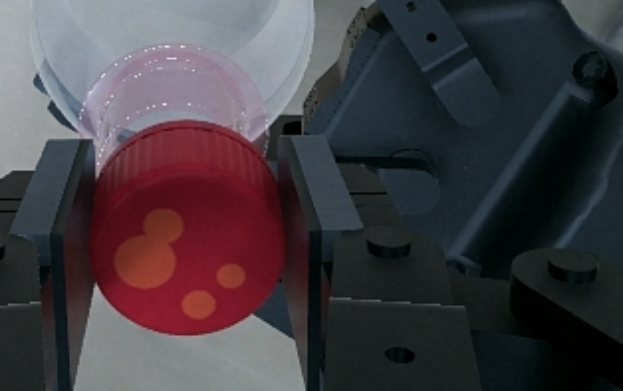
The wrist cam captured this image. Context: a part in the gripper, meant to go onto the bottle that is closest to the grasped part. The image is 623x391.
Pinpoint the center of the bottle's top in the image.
(173, 173)
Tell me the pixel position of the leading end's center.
(186, 203)
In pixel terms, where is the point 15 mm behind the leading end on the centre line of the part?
(188, 254)
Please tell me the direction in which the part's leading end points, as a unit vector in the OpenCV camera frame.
[0.00, -0.34, 0.94]
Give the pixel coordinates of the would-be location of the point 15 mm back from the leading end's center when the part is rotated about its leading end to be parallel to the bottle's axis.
(189, 254)
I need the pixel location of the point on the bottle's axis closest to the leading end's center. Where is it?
(174, 179)
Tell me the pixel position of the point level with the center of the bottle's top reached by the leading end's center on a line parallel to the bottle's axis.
(185, 197)
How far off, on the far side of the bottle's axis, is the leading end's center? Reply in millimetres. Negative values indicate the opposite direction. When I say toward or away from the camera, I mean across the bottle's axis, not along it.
+4.4
